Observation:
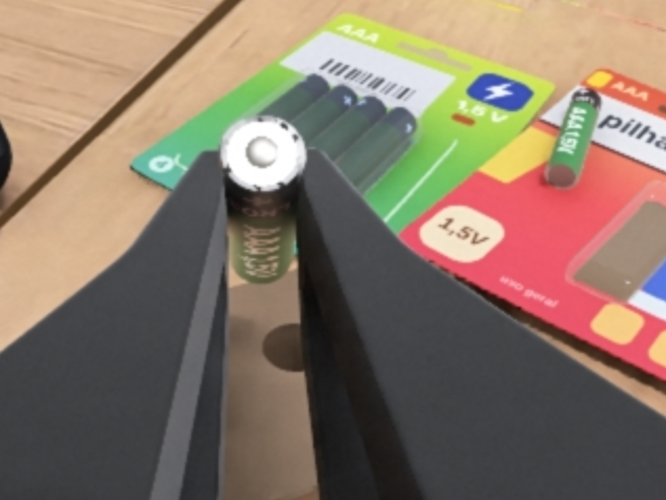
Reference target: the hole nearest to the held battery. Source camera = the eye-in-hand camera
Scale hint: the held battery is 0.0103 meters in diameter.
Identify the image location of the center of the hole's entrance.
(295, 347)

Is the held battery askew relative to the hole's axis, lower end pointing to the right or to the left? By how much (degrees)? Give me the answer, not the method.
Left, 1°

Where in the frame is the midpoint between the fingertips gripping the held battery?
(261, 186)

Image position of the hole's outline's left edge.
(262, 346)

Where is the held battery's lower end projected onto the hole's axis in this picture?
(299, 245)

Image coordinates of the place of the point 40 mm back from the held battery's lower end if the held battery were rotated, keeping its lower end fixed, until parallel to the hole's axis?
(262, 37)

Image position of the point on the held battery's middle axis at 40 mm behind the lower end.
(261, 163)

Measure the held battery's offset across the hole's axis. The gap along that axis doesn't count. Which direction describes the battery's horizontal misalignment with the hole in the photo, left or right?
Left

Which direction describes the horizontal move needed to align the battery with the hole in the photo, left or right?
Right

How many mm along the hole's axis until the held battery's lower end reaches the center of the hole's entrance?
25.3 mm

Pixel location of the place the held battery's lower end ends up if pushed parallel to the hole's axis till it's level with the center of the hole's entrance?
(260, 356)

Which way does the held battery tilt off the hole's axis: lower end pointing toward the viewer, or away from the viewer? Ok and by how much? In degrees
Away, 31°

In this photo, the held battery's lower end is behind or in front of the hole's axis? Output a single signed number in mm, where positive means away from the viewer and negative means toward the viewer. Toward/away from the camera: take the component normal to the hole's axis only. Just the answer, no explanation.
-2.4

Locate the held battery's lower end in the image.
(260, 254)
